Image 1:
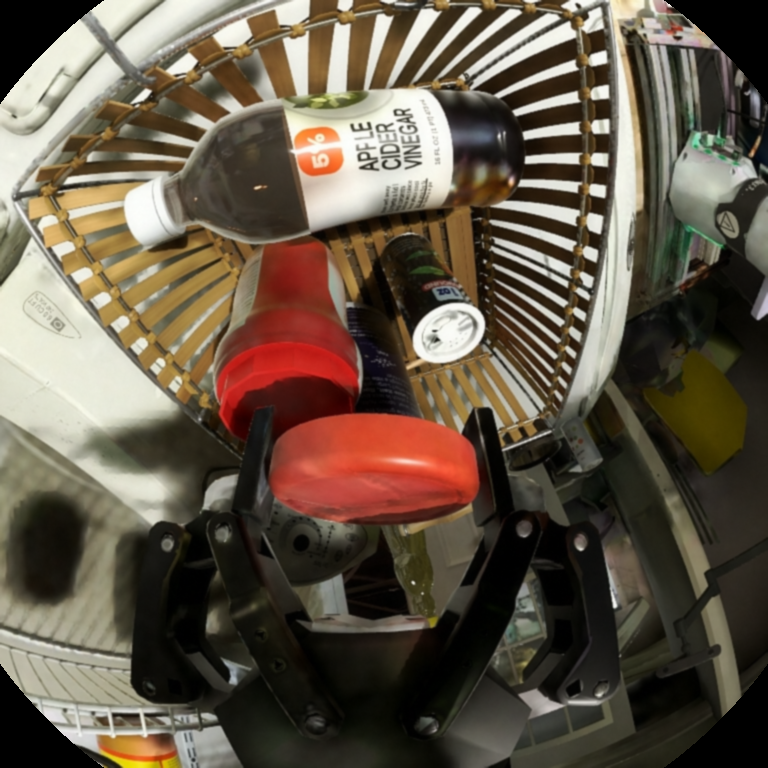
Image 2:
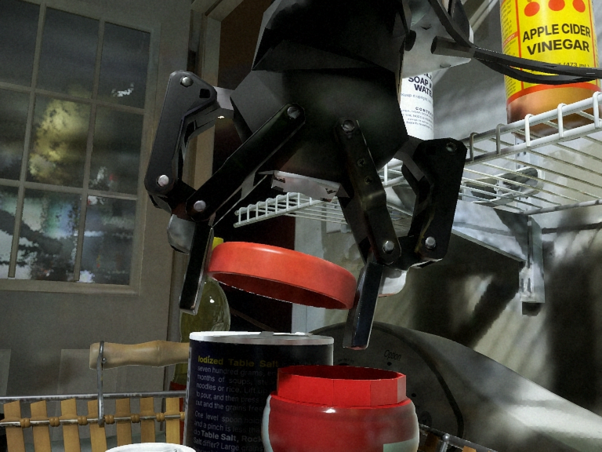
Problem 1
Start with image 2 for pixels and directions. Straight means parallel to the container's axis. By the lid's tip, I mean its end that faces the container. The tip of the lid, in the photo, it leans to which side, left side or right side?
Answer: left
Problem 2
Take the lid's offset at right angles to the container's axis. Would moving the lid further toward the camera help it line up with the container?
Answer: No
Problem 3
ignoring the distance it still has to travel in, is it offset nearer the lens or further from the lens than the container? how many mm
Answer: nearer the lens, 17.3 mm
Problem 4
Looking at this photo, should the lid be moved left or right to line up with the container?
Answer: It should be moved right.
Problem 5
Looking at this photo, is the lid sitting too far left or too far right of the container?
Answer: It's sitting too far left.
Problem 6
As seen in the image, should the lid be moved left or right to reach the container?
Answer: Right
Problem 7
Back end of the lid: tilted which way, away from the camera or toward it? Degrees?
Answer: Away from the camera, 5°
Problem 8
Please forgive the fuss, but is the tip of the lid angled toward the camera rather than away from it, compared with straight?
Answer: Yes
